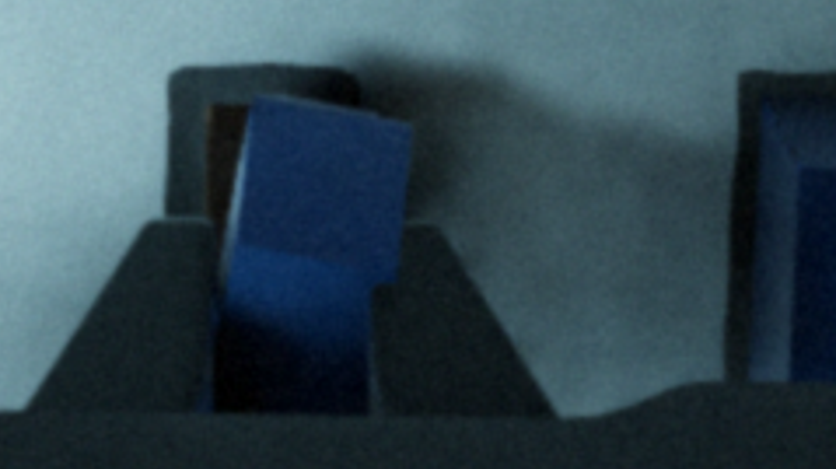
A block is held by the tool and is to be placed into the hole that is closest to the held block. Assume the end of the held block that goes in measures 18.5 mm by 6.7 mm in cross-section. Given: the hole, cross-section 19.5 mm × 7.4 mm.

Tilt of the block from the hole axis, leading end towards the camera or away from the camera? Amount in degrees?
Away, 5.5°
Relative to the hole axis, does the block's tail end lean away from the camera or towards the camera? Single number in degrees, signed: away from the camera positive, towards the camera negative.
-5.5
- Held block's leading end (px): (298, 243)
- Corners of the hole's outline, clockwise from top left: (203, 102), (321, 103), (317, 393), (203, 390)
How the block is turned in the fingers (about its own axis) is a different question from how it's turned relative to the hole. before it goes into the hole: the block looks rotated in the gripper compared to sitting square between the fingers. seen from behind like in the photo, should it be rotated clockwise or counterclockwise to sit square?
counterclockwise
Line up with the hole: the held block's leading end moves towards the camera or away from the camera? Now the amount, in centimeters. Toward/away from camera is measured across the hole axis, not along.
Away, 0.1 cm
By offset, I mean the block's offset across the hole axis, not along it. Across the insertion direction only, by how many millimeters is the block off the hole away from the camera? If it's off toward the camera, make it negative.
-1 mm
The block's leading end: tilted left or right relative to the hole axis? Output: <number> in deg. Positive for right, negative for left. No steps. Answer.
-0.6
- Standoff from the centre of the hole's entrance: 0.1 cm
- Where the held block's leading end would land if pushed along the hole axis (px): (298, 236)
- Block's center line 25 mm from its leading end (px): (298, 341)
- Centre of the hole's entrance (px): (261, 249)
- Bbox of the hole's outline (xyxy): [203, 102, 321, 393]
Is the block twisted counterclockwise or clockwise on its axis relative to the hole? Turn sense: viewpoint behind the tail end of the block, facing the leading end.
Clockwise
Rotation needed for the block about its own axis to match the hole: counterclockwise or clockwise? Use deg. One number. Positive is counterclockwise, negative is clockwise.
+10.6
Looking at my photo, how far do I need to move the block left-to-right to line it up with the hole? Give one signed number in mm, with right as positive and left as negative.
-2 mm
